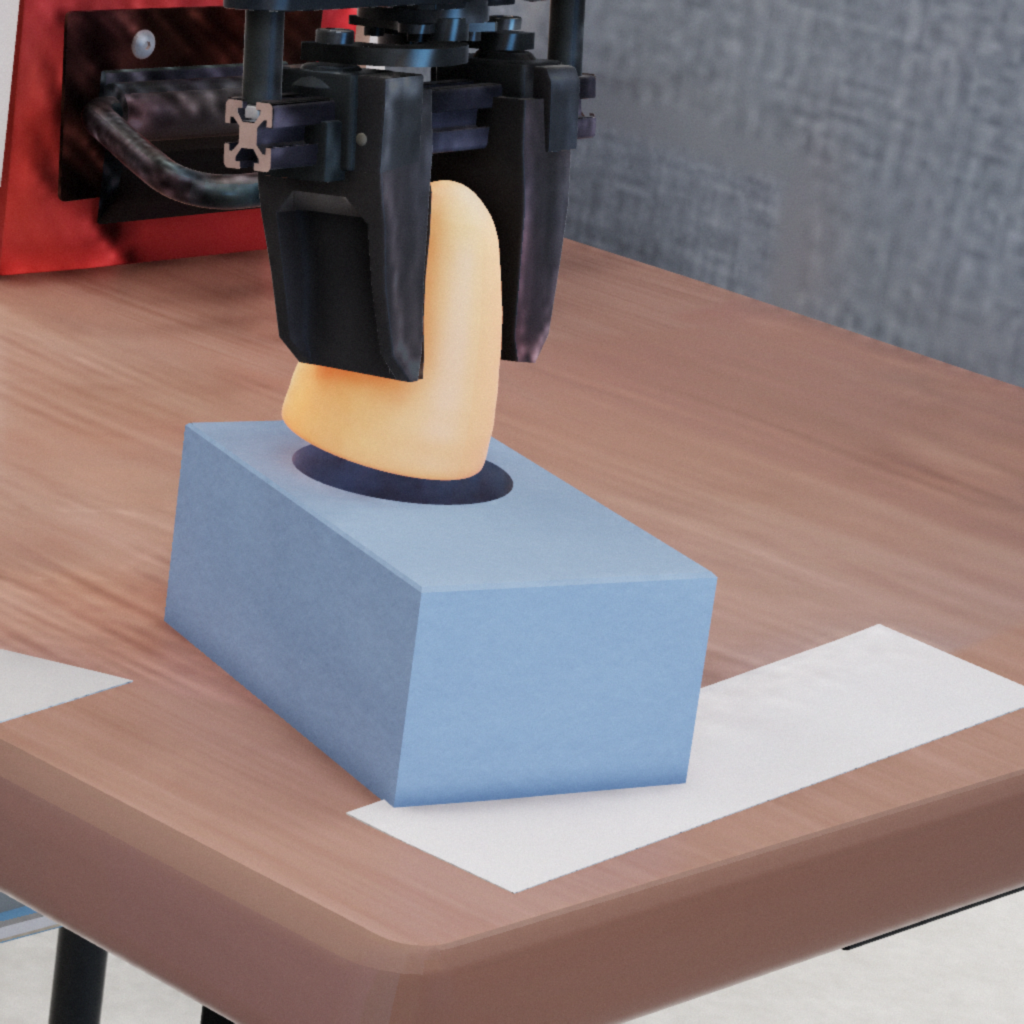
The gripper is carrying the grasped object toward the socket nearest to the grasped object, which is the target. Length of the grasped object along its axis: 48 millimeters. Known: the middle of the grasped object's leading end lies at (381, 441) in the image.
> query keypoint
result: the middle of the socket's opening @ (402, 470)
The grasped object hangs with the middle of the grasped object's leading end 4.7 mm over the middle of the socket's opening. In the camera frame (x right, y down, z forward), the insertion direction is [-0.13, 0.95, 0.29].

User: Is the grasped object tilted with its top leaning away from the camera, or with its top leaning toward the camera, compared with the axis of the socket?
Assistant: Toward
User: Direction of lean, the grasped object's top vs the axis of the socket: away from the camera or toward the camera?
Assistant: Toward
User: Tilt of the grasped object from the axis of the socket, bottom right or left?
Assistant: Left
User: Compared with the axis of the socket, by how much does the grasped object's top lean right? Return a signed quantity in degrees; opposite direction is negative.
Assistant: 8.0
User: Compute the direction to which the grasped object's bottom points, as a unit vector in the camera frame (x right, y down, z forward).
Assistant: [-0.27, 0.91, 0.31]
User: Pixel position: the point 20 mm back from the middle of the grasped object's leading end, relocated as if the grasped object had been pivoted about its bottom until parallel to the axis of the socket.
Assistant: (395, 330)
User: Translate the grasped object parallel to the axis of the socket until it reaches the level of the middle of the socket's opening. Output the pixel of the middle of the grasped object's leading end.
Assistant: (378, 467)
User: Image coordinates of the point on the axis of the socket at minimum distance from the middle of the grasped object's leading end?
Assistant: (406, 444)
